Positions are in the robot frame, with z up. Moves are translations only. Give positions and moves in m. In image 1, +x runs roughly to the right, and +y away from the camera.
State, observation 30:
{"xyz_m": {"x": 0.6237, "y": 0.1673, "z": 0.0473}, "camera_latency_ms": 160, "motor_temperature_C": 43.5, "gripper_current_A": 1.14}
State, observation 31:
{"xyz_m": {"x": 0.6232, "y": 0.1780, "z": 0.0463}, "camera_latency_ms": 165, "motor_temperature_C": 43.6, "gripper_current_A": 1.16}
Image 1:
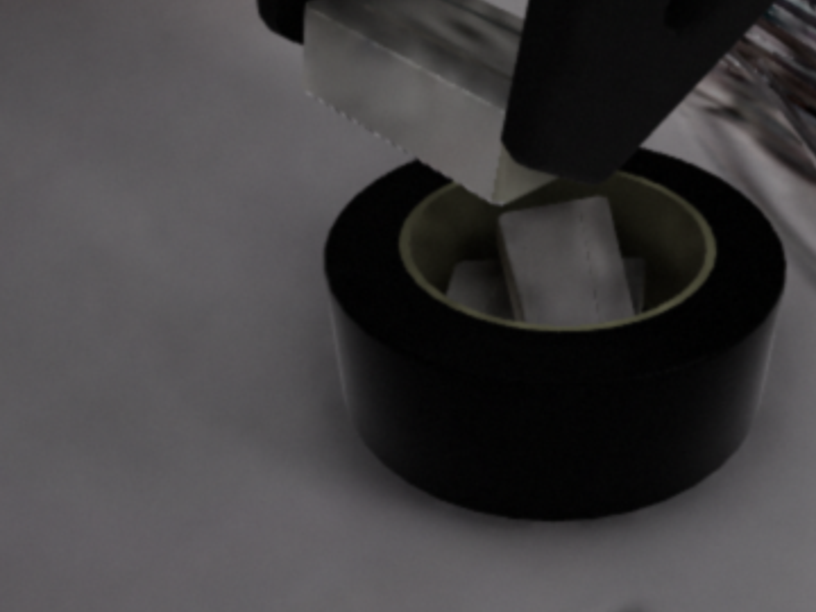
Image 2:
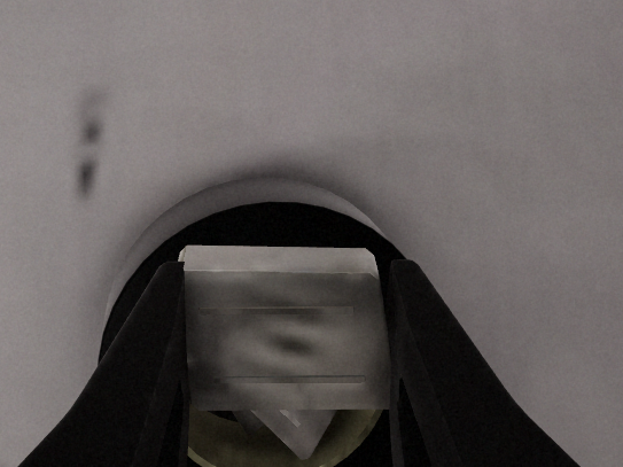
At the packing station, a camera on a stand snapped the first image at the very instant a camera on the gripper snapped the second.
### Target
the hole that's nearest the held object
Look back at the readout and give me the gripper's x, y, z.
{"x": 0.6232, "y": 0.1780, "z": 0.0463}
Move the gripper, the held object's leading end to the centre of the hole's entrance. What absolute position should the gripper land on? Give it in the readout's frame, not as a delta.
{"x": 0.6339, "y": 0.1926, "z": 0.0243}
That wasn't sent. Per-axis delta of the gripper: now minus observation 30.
{"x": -0.0005, "y": 0.0107, "z": -0.0010}
